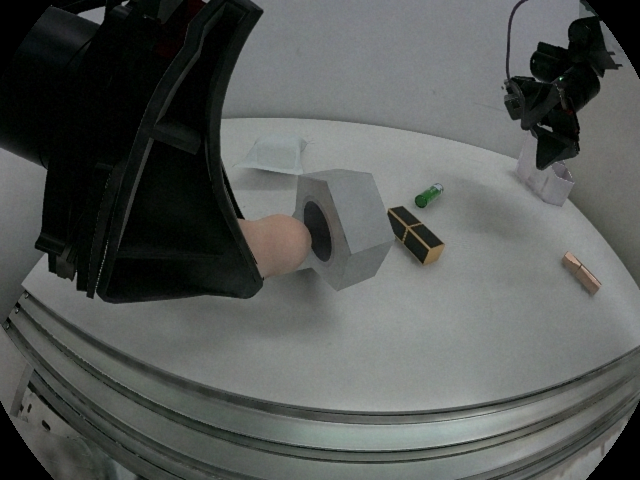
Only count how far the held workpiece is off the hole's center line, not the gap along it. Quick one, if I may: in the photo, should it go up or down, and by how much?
Up, 1.3 mm
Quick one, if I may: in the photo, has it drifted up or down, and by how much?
Down, 1.3 mm
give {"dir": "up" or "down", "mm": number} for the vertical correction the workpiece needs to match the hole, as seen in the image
{"dir": "up", "mm": 1.3}
